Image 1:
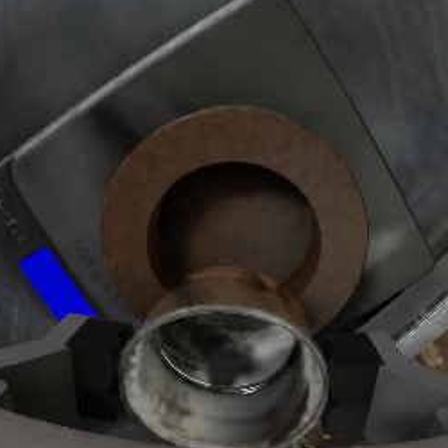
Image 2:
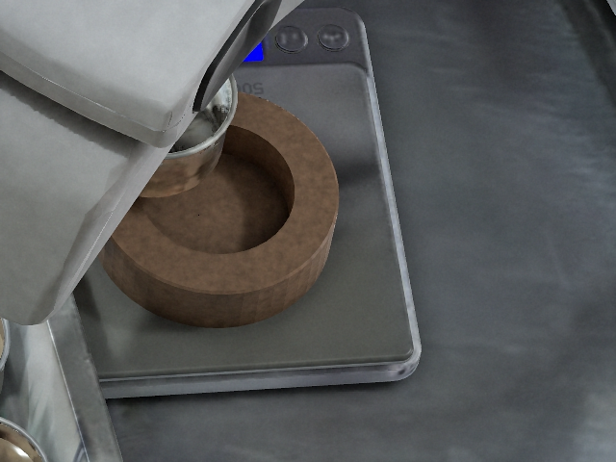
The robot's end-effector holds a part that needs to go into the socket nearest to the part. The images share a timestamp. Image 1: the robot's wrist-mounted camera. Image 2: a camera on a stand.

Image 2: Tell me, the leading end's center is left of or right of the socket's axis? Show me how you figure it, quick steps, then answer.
Leading end at (150, 139), socket at (216, 187)
Gap along the axis ≈ 5.8 mm
Pushed straight in, it lands at (149, 152)
Its miss has a component of 70.7 px left
Scale that way ≈ 3.67 px/mm
Offset = 70.7 / 3.67 = 19.3 mm
Answer: left

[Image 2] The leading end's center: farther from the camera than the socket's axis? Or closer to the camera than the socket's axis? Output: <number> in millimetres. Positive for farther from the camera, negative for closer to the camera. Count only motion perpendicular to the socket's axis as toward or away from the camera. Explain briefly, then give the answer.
Image 2: leading end at (150, 139), socket at (216, 187)
Image 1: leading end at (226, 334), socket at (233, 248)
Let g be the gap along the axis, d the offset away from image 2's camera, and s the offset to the right in image 2
s ≈ -19.3 mm
In image 2 it looks 10.3 mm out along the axis: 0.56 g + 0.83 d + 0.02 s = 10.3
In image 1 it looks 0.0 mm across the axis (right is positive): -0.91 d - 0.42 s = 0.0
Solving: g = 5.9 mm, d = 8.9 mm
Answer: +8.9
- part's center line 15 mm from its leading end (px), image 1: (223, 370)
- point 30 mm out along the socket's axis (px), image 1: (228, 311)
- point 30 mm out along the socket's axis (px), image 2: (225, 124)
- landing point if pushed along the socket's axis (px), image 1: (227, 322)
